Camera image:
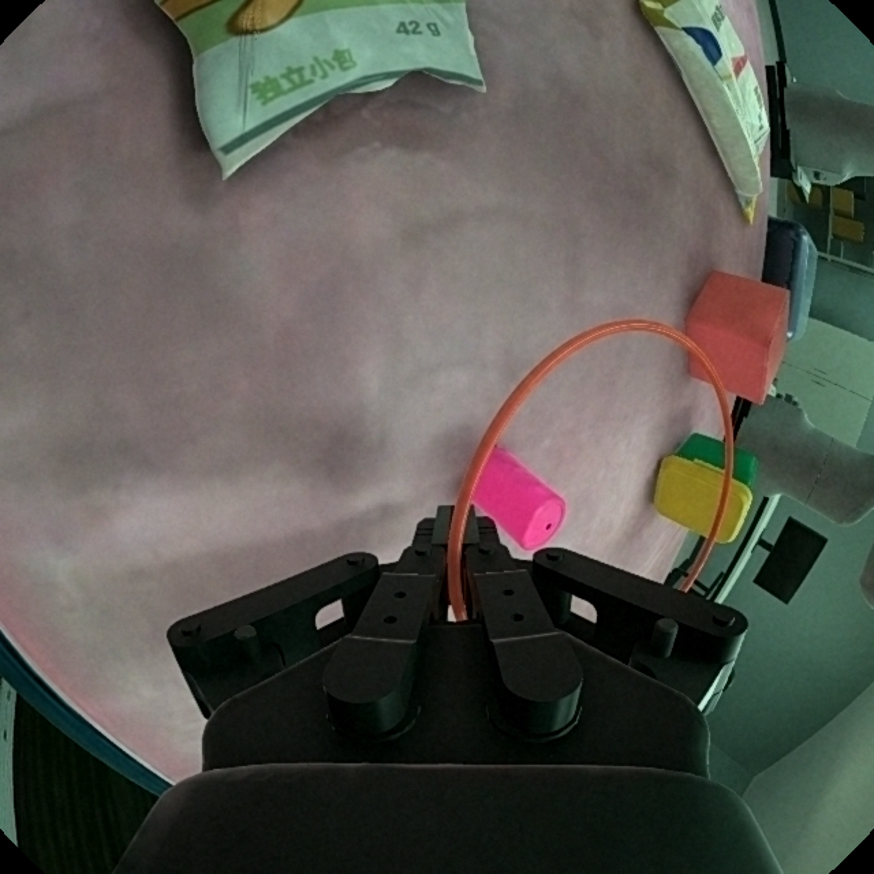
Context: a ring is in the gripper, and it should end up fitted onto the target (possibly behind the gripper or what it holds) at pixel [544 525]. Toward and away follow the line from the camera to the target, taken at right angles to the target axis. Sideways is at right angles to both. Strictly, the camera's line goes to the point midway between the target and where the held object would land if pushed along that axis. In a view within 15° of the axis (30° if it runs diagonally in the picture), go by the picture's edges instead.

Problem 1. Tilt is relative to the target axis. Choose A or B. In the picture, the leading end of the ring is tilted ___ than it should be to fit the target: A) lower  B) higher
A
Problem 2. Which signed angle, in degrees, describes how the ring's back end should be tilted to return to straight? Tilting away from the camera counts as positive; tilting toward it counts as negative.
+18.9°
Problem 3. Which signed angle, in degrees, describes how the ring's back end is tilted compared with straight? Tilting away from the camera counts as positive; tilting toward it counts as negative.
-18.9°
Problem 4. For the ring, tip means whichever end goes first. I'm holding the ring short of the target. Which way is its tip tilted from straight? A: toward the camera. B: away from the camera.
B
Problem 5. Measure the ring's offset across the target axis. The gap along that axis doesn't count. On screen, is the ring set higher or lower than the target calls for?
higher
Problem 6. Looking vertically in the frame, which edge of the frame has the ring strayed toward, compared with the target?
The top edge
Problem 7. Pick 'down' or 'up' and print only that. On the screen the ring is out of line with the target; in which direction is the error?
up
